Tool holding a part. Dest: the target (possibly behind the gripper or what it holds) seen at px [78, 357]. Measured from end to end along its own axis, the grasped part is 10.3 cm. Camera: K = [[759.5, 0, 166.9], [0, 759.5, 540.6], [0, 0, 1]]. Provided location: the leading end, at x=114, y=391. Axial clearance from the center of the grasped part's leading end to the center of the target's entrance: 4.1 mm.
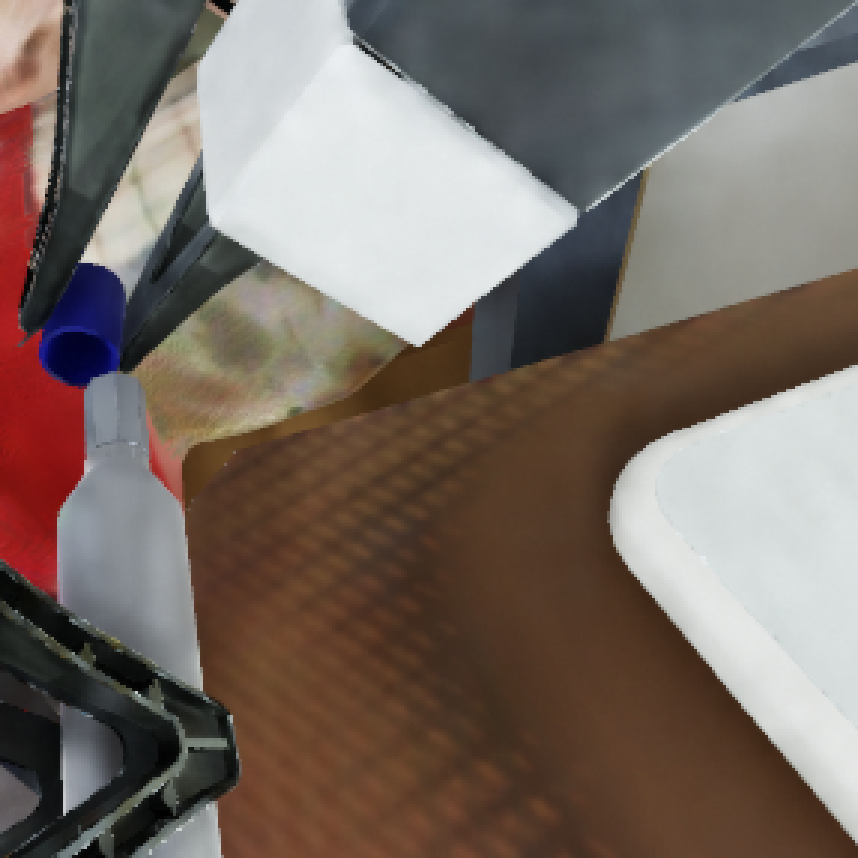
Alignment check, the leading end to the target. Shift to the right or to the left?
left

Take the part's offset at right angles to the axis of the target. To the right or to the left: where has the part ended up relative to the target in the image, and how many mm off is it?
To the right, 9 mm

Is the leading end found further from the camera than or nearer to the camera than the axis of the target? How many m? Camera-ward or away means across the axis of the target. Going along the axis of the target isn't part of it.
0.005 m further

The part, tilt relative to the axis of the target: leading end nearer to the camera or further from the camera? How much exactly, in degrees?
4.4° nearer

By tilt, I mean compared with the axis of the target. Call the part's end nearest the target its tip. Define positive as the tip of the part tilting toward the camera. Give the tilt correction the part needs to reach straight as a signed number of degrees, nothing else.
-4.4

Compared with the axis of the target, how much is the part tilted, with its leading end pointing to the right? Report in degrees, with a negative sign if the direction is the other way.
-8.2

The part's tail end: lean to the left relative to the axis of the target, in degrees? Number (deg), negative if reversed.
-8.2

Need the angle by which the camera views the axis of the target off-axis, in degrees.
43.4

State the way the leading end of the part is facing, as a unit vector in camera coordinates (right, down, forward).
[-0.08, -0.88, 0.47]

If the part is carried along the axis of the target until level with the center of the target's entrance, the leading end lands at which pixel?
x=115, y=379

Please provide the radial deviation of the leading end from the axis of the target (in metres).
0.010
